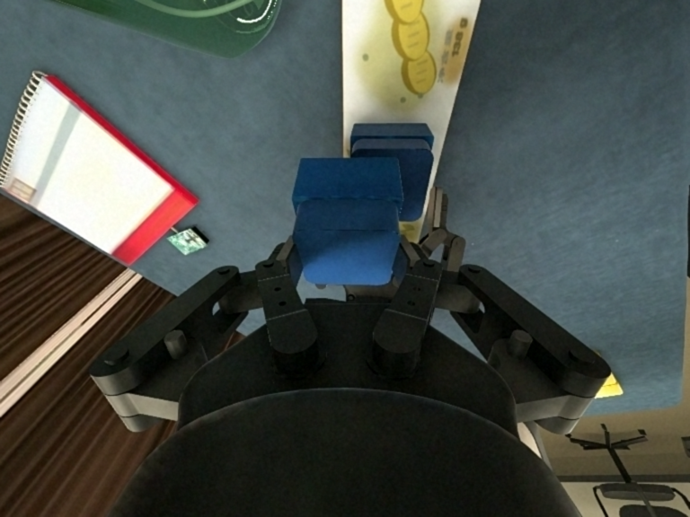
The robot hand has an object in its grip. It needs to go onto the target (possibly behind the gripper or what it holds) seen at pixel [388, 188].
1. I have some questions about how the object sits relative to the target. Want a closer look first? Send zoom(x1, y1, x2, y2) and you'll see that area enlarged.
zoom(230, 60, 500, 330)
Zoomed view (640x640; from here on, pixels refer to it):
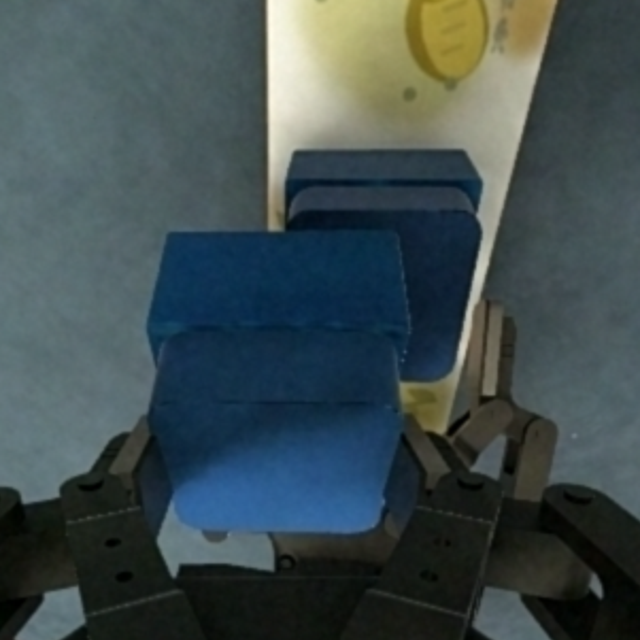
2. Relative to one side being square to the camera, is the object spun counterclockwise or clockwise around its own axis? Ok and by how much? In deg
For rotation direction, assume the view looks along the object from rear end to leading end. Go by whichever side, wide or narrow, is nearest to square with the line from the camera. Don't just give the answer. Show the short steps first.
Across its leading end, its midline runs from (182, 321) to (383, 322)
Square to the camera, that would run from (182, 318) to (382, 325)
So it's rolled about 2° counterclockwise
Final answer: Counterclockwise, 2°
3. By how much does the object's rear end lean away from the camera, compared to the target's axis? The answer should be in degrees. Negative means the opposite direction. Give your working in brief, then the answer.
Leading end at (282, 321)
50 mm back along its center line: (277, 448)
If it were straight, that would be at (264, 414)
The difference has a component of 37.2 px away from the camera
At about 3.03 px/mm, that's 37.2 / 3.03 = 12.3 mm
Its rear end leans asin(12.3 / 50) = 14° that way, so its leading end points toward the camera
Final answer: 14
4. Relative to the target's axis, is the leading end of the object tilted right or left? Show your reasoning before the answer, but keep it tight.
Leading end at (282, 321)
50 mm back along its center line: (277, 448)
If it were straight, that would be at (264, 414)
The difference has a component of 12.3 px right
At about 3.81 px/mm, that's 12.3 / 3.81 = 3.2 mm
Its rear end leans asin(3.2 / 50) = 4° that way, so its leading end points left
Final answer: Left
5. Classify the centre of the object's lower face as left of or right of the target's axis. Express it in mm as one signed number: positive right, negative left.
-29.4
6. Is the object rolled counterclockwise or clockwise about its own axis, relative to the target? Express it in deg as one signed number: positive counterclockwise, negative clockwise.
-1
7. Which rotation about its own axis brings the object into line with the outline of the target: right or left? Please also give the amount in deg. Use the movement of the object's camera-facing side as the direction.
Left, 1°
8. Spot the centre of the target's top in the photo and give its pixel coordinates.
(375, 304)
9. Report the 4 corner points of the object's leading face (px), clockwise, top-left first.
(164, 230), (398, 230), (371, 391), (195, 389)
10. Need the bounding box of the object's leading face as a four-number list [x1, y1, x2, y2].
[164, 230, 398, 391]
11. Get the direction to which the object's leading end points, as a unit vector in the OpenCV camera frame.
[0.03, -0.83, 0.56]
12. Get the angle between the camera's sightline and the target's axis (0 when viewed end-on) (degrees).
26°
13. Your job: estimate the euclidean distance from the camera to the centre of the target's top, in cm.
20.0 cm
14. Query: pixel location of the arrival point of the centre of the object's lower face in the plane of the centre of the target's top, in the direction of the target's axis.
(285, 306)
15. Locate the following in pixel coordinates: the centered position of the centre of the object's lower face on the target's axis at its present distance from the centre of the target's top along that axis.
(376, 319)
